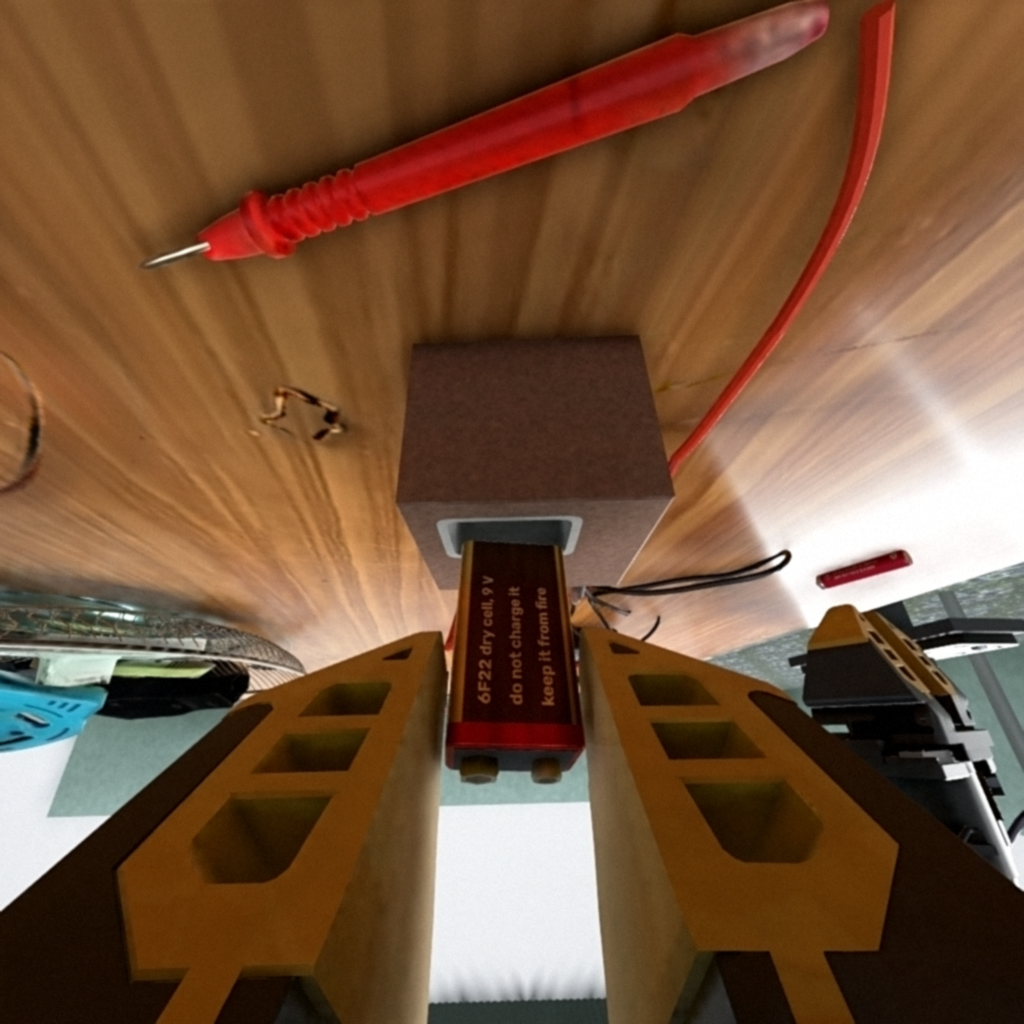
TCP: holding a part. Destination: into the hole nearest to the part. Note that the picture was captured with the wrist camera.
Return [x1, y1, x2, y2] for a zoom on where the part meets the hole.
[340, 440, 690, 790]
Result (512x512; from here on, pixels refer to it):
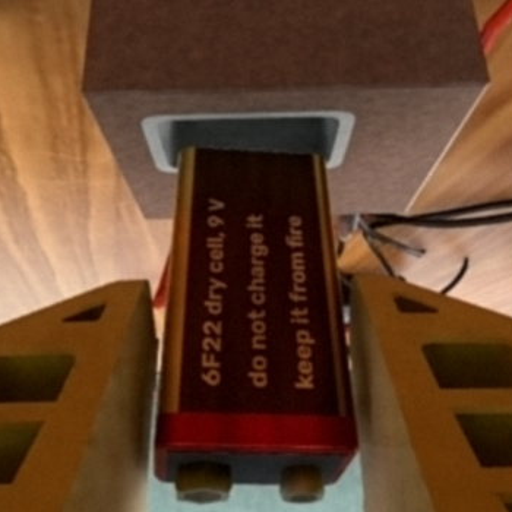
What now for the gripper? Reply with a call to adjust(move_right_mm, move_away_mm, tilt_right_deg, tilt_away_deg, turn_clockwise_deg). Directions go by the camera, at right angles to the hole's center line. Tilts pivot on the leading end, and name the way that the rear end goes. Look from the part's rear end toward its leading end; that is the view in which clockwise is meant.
adjust(0.1, -6.1, 1, 17, -6)
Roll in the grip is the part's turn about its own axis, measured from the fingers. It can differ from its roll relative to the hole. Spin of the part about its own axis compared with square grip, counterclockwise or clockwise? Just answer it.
Clockwise
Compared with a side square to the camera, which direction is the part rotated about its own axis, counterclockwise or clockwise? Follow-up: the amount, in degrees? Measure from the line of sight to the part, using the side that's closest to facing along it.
6° clockwise
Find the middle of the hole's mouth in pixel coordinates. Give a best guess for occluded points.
[248, 144]
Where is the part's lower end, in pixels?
[249, 176]
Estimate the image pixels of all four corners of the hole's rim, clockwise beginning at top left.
[154, 120], [342, 115], [328, 165], [169, 169]
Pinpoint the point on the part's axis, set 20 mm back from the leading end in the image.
[250, 282]
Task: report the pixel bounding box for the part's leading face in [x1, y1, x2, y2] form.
[177, 142, 328, 207]
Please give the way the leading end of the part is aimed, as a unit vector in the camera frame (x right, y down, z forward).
[-0.01, -0.72, 0.70]
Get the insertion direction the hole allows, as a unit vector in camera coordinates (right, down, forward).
[-0.03, -0.89, 0.46]
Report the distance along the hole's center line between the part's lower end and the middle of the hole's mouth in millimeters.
3.3 mm
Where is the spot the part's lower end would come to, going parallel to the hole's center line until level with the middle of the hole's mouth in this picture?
[248, 159]
